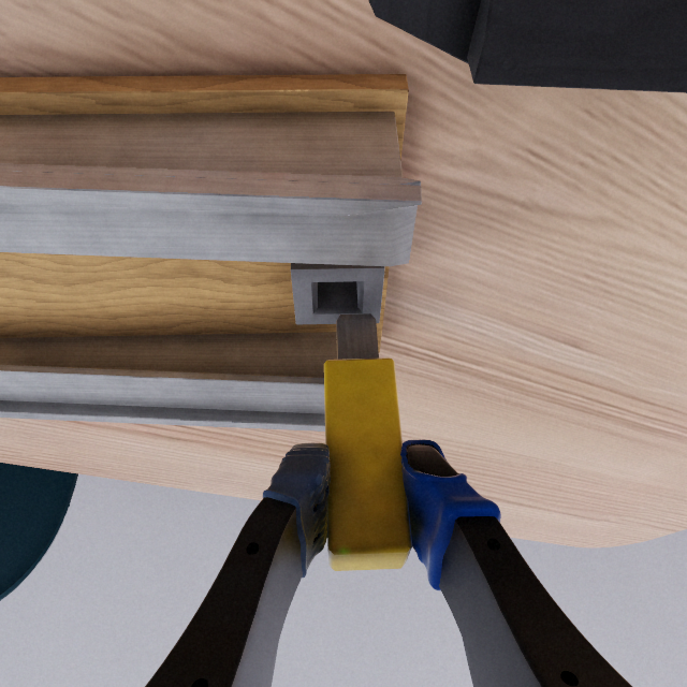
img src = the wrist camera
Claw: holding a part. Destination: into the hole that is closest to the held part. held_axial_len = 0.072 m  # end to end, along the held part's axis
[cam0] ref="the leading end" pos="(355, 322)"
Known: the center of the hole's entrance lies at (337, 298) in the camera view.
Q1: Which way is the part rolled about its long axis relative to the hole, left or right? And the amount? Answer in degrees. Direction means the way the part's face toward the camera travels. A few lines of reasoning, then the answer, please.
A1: Across its leading end, its midline runs from (338, 323) to (372, 322)
Matched to the hole, that would run from (338, 323) to (372, 322)
So it's rolled about 0°
Answer: 0°

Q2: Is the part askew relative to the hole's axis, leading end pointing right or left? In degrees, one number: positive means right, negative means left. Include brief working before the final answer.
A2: Leading end at (355, 322)
50 mm back along its center line: (364, 476)
If it were straight, that would be at (362, 475)
The difference has a component of 1.6 px right
At about 3.76 px/mm, that's 1.6 / 3.76 = 0.4 mm
Its tail end leans asin(0.4 / 50) = 0° that way
Answer: 0

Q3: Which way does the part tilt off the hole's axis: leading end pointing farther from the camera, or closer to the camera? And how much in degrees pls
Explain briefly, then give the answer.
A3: If it were straight, the part would be seen about 54° from end-on
It's seen about 55° from end-on
Its tail end leans 55 - 54 = 1° farther from the camera, so its leading end points closer to the camera
Answer: closer, 1°

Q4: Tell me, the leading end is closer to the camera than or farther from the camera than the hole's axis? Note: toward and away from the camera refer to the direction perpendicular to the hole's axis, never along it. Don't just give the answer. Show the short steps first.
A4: Leading end at (355, 322), hole at (337, 298)
Gap along the axis ≈ 7.2 mm
Pushed straight in, it lands at (354, 304)
Its miss has a component of 6.6 px farther from the camera
Scale that way ≈ 1.94 px/mm
Offset = 6.6 / 1.94 = 3.4 mm
Answer: farther

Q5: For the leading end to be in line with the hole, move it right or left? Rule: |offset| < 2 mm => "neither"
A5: left

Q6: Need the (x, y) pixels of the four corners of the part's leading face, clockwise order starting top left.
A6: (337, 313), (373, 312), (371, 331), (338, 332)

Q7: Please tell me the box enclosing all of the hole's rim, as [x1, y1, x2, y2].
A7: [313, 282, 362, 313]

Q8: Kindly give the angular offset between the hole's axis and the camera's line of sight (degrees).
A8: 52°

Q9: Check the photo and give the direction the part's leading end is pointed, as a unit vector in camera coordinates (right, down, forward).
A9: [-0.04, -0.84, 0.54]
